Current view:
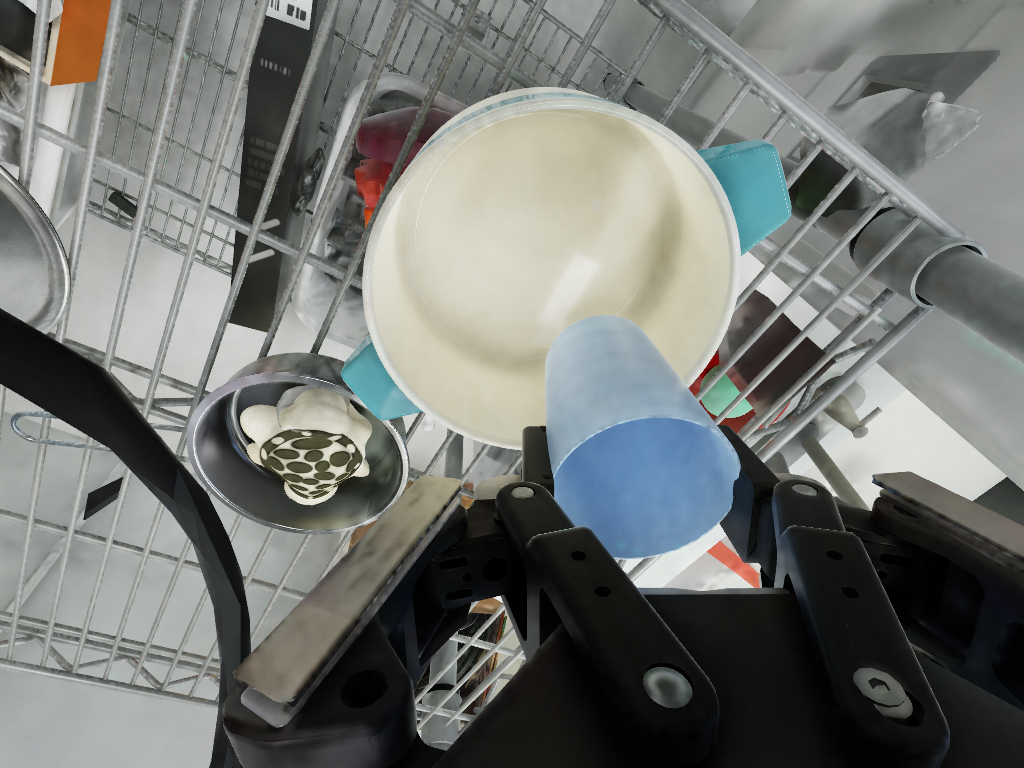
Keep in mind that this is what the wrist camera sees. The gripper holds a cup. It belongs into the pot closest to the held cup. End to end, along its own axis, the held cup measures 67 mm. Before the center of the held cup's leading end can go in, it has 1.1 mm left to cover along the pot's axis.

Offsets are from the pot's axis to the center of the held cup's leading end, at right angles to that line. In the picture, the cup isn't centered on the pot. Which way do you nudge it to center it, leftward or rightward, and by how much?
Leftward, 9 mm
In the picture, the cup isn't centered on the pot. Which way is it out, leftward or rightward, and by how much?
Rightward, 9 mm
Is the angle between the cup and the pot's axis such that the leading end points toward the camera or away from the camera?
away
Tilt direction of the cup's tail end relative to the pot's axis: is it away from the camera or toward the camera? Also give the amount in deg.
toward, 2°
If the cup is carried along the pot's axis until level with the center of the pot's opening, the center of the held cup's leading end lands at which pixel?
x=597, y=360
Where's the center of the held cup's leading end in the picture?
x=598, y=362
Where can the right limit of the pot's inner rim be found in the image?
x=734, y=250
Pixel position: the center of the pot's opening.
x=553, y=308
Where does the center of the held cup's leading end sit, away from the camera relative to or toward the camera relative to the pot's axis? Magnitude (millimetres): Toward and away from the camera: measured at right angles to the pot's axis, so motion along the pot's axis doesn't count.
away, 25 mm
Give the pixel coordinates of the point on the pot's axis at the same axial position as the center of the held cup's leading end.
x=553, y=310
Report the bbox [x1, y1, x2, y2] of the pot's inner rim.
[370, 108, 733, 446]
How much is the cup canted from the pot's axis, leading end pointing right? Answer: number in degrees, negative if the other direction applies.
0
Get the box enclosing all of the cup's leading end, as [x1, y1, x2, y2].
[545, 313, 652, 405]
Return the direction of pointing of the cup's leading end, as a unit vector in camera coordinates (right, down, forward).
[-0.04, -0.54, 0.84]
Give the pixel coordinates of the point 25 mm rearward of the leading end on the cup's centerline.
x=612, y=402
